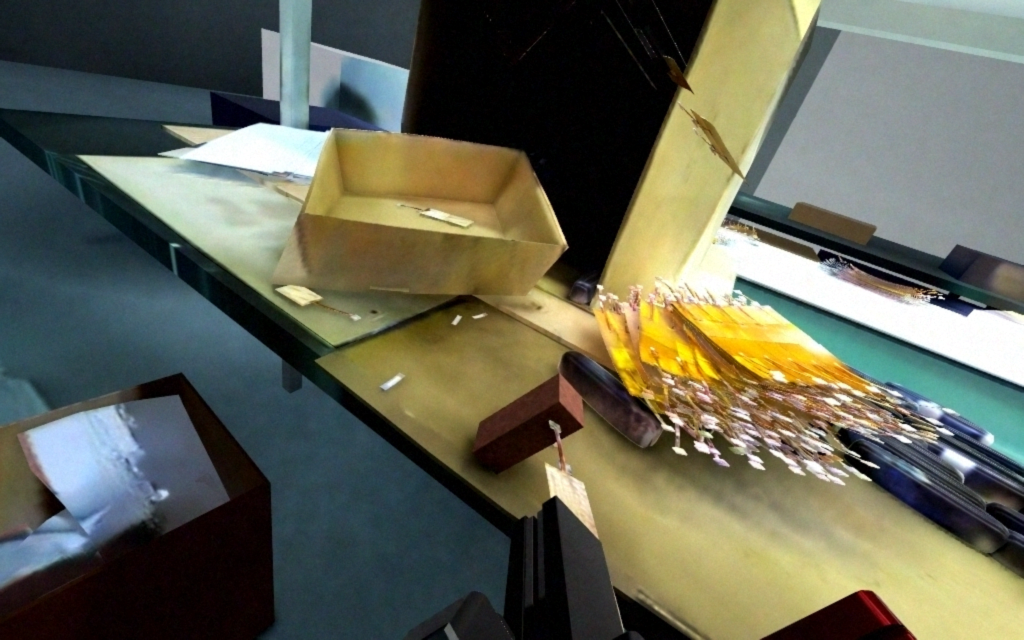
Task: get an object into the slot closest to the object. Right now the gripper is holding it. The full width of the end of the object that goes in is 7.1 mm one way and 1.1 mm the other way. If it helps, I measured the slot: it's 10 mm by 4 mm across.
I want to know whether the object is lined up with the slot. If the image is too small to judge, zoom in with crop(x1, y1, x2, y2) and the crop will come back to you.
crop(510, 380, 610, 480)
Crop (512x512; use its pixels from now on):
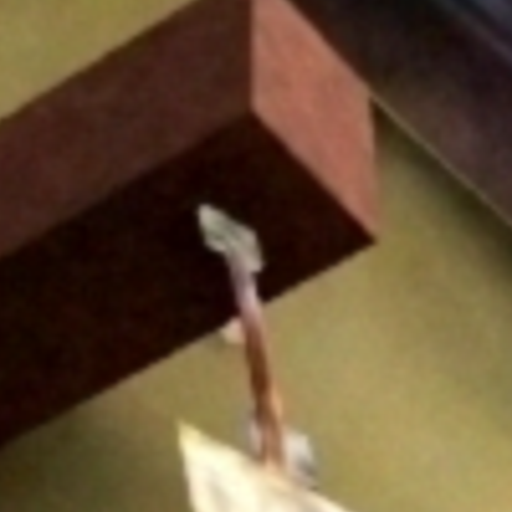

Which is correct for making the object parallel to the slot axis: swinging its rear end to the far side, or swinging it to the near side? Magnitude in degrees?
far side, 7°

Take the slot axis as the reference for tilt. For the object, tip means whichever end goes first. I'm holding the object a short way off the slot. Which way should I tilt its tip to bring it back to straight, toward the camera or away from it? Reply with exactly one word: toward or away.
toward

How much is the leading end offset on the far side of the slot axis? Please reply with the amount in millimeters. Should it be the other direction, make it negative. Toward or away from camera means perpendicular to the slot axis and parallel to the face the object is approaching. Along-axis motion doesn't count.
-2.9

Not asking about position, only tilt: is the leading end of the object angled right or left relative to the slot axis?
left

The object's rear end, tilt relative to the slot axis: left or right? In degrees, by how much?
right, 8°

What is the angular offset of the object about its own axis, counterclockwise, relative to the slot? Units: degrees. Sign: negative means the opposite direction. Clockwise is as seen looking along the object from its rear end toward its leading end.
15

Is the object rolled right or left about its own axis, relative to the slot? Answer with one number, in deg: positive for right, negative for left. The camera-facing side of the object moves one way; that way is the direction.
-15

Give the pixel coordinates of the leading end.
(226, 220)

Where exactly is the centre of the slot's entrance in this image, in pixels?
(221, 234)

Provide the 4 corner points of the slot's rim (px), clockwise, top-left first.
(179, 213), (207, 197), (262, 254), (235, 269)

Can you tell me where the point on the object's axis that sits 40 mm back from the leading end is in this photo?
(280, 471)

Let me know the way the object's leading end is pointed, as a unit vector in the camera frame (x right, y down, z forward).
[-0.03, -0.35, 0.94]

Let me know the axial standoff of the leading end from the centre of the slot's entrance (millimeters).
1.1 mm
